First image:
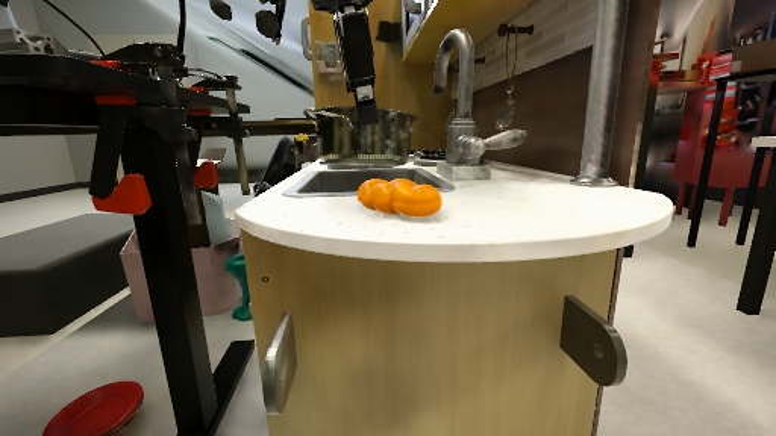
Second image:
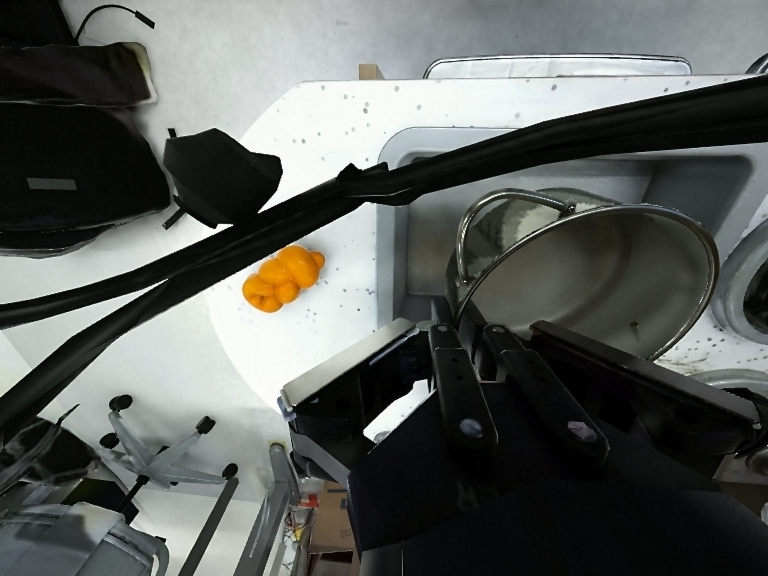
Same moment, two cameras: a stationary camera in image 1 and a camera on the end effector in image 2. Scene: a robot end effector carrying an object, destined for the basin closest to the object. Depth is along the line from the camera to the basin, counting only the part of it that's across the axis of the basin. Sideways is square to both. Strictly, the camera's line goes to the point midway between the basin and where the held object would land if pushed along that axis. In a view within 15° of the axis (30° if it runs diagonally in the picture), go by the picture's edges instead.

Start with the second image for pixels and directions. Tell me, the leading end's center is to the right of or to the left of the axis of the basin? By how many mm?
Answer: Left, 8.2 mm

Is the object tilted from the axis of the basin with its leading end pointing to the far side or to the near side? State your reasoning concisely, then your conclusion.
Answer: If it were straight, the object would be seen about 32° from end-on
It's seen about 40° from end-on
Its back end leans 40 - 32 = 8° to the far side, so its leading end points to the near side
Answer: Near side

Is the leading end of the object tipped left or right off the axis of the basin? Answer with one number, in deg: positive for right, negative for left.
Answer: -1

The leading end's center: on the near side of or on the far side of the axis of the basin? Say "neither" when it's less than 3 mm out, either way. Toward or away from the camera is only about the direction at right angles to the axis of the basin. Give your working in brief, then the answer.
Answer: The second image: leading end at [524, 268], basin at [538, 266]
The first image: leading end at [363, 164], basin at [368, 177]
Let g be the gap along the axis, d the offset away from the second image's camera, and s the offset to the right in the second image
s ≈ -8.2 mm
In the second image it looks -4.4 mm out along the axis: 0.55 g + 0.84 d + 0.02 s = -4.4
In the first image it looks 17.0 mm out along the axis: 0.99 g + 0.09 d + 0.08 s = 17.0
Solving: g = 19.5 mm, d = -17.8 mm
Answer: Near side
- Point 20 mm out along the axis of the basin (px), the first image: [368, 163]
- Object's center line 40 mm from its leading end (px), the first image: [364, 133]
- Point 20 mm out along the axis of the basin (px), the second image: [549, 278]
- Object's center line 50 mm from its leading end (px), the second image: [562, 312]
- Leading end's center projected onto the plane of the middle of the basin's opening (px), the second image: [516, 257]
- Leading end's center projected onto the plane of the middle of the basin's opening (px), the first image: [364, 179]
